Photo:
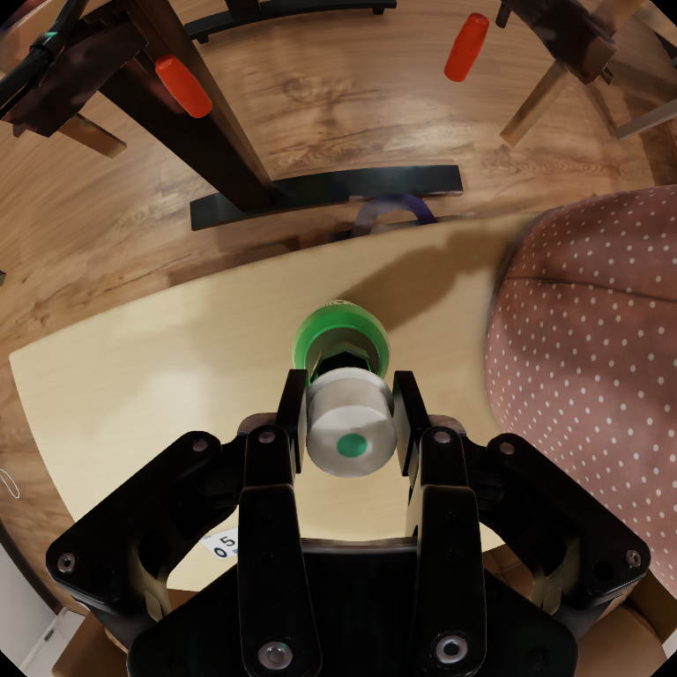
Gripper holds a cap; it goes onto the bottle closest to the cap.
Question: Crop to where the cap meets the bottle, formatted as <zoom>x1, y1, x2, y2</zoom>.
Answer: <zoom>250, 320, 430, 500</zoom>
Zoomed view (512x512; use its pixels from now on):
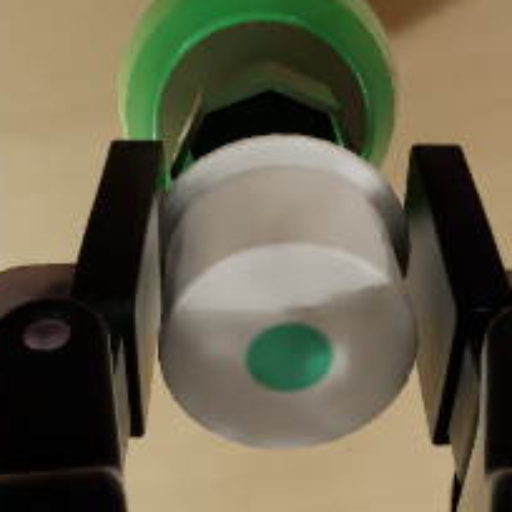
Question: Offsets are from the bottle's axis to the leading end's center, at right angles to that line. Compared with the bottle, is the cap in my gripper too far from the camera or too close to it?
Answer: It's too far from the camera.
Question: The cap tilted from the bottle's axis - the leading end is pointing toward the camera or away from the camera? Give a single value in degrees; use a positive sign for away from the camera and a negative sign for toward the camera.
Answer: -10
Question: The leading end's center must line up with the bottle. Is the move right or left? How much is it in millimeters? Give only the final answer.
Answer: 0 mm
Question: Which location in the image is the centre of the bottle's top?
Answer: [266, 177]
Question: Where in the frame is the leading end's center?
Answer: [278, 254]
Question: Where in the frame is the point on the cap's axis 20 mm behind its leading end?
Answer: [288, 340]
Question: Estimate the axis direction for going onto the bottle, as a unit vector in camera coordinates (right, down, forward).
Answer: [-0.02, -0.14, 0.99]
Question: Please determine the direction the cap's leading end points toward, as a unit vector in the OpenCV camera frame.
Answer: [-0.04, -0.31, 0.95]
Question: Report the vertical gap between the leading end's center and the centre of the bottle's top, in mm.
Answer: 15 mm
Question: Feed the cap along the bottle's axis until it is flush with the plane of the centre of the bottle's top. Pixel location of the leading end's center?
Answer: [274, 220]
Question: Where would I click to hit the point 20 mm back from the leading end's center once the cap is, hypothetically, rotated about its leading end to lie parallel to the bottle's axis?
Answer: [285, 314]
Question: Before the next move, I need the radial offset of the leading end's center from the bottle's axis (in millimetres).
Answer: 7 mm
